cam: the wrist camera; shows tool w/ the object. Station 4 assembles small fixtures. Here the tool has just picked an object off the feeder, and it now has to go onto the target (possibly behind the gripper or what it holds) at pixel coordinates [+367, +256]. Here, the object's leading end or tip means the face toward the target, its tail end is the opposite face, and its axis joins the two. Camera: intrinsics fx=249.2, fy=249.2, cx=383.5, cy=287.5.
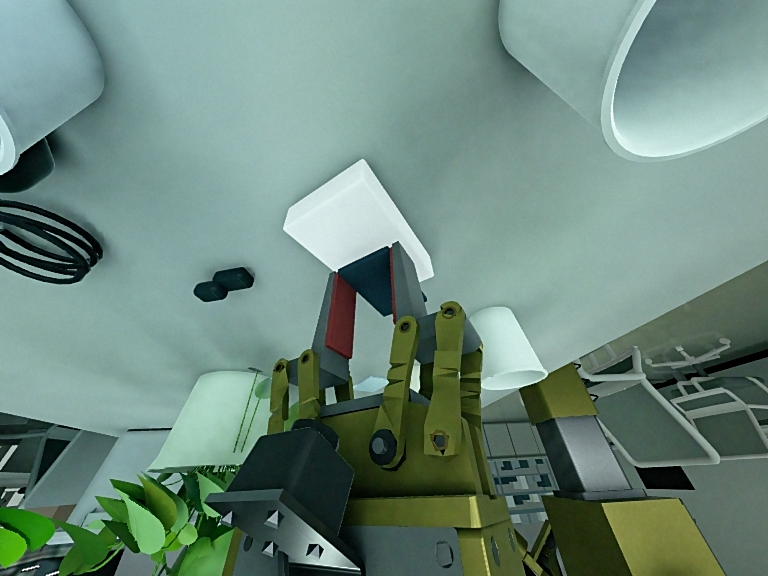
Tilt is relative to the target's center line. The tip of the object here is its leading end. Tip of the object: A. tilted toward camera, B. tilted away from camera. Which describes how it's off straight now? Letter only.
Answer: B
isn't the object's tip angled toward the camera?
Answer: no
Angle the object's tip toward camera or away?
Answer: toward
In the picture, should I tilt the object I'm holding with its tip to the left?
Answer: Yes
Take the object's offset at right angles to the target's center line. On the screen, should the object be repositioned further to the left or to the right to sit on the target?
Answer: It should be repositioned further to the left.
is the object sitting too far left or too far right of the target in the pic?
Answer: too far right
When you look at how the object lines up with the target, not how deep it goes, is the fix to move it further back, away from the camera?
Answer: No
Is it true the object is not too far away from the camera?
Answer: No
